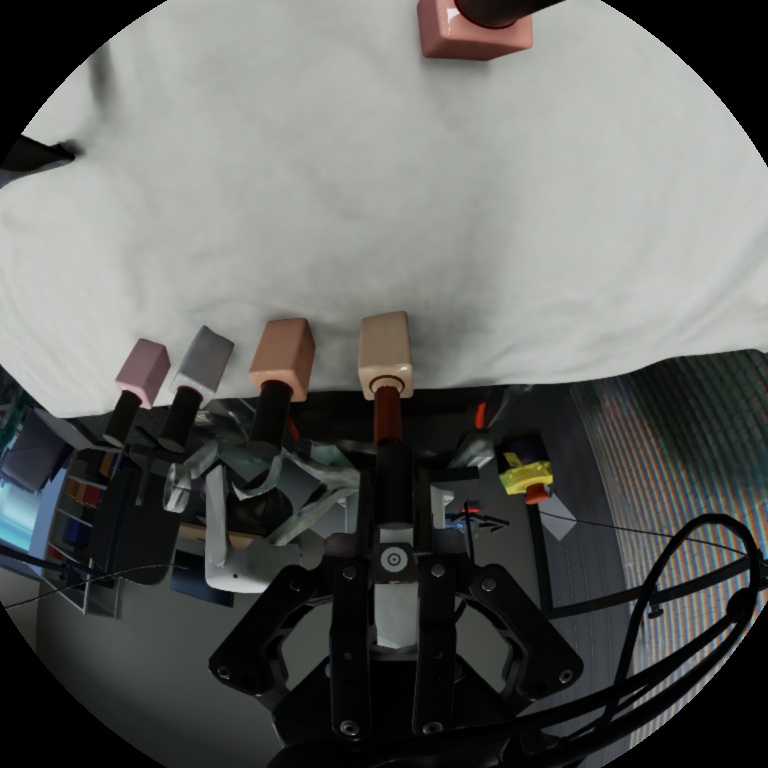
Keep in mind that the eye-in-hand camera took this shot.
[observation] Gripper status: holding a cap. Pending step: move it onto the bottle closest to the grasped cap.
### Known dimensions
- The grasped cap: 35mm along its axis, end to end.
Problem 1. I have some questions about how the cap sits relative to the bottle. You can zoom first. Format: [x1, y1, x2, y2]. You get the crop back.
[340, 410, 490, 560]
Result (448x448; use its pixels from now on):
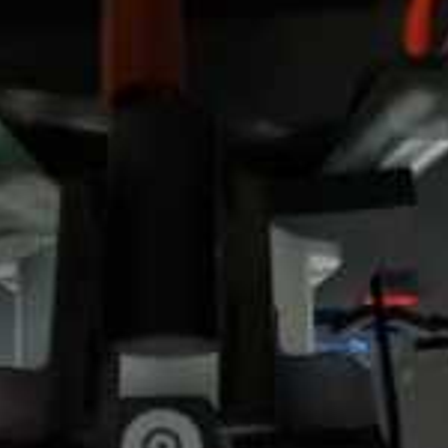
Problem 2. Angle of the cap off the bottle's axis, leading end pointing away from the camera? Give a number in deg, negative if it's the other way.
-1
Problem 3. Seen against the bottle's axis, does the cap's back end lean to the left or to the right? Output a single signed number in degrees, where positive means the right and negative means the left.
-1
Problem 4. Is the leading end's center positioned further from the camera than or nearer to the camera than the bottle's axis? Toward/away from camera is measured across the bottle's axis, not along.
further
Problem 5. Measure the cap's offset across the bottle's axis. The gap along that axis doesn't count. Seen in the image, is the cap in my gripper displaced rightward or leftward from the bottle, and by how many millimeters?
Rightward, 3.1 mm
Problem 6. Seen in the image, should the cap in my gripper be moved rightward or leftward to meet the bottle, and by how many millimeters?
Leftward, 3.1 mm
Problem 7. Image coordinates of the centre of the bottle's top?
(143, 100)
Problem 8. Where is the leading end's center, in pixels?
(165, 123)
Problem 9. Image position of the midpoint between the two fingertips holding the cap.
(166, 207)
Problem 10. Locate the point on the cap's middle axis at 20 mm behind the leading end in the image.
(166, 249)
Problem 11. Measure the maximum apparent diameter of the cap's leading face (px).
111
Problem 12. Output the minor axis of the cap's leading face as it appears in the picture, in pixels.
46
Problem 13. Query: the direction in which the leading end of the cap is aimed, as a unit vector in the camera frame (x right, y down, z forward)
[0.01, -0.79, 0.61]
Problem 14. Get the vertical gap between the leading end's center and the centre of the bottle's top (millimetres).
2.5
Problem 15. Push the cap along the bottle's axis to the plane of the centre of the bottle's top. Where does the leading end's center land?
(164, 108)
